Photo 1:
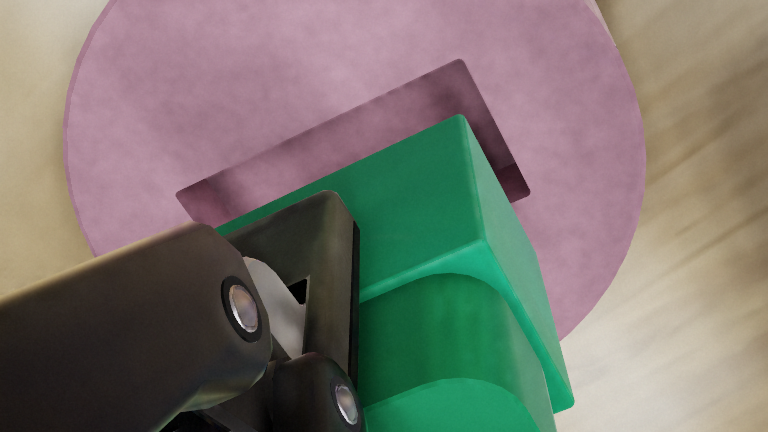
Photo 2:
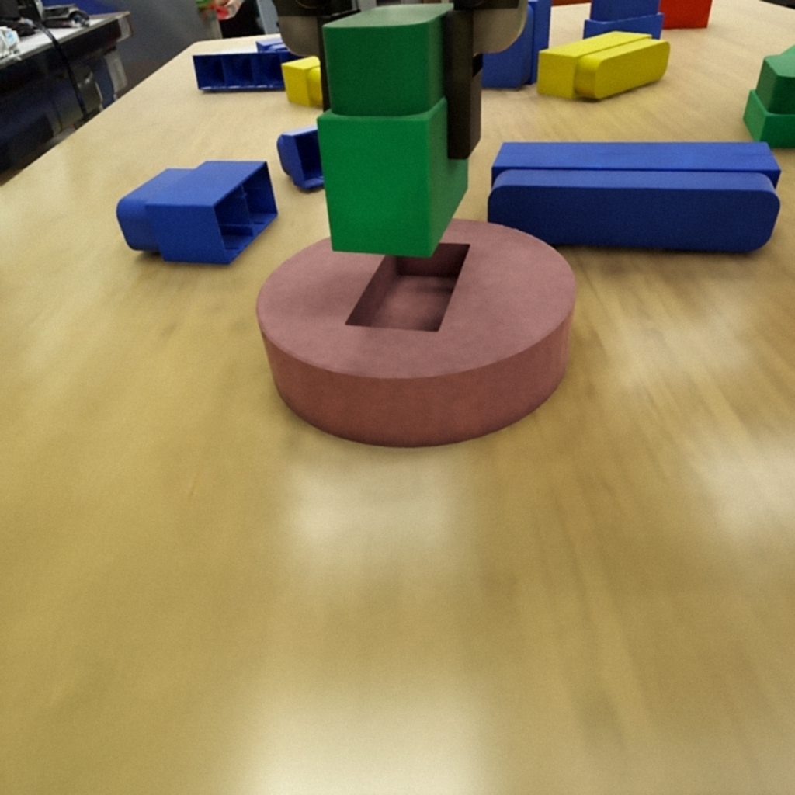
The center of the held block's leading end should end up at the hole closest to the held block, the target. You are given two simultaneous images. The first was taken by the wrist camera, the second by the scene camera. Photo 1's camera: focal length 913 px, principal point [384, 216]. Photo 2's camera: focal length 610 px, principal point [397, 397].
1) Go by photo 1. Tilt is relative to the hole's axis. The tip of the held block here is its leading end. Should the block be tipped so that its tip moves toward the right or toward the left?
Its tip should move toward the right.
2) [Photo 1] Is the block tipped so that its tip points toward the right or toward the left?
Its tip points toward the left.
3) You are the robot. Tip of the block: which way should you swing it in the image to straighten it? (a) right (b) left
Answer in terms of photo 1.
a
